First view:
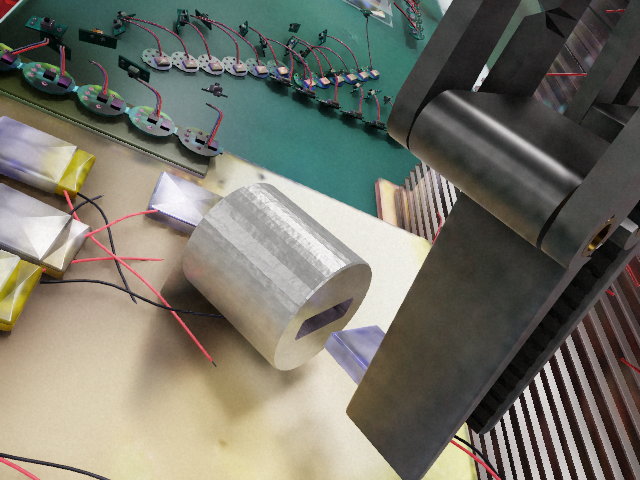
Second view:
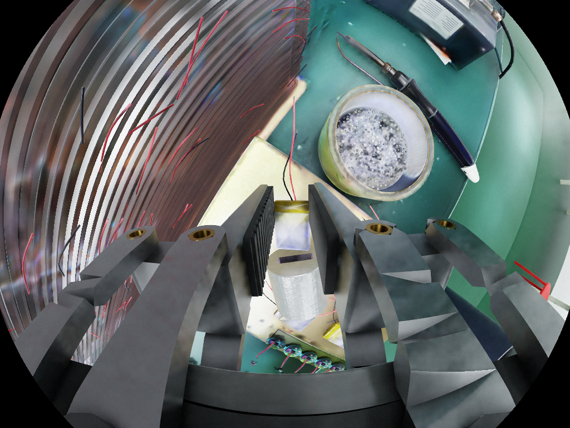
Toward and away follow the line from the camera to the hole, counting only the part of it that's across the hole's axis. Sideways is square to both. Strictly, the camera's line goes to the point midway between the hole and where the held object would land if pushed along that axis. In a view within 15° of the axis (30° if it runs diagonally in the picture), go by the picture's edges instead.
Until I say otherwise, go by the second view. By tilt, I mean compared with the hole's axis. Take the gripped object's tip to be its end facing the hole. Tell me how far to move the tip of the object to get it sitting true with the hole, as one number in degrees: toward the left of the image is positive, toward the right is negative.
-7°
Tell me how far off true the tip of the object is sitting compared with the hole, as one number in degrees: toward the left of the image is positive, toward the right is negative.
7°
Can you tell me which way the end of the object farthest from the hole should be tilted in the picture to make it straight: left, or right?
Left
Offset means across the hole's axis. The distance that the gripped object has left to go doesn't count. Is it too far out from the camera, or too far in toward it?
Too far in toward the camera, 1.5 mm.
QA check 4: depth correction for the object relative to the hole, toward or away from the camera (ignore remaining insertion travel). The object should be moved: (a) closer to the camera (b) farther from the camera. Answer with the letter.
b
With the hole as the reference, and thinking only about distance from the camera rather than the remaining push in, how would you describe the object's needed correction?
Further from the camera
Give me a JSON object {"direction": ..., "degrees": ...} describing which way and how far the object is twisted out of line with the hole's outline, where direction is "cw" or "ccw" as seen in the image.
{"direction": "cw", "degrees": 11}
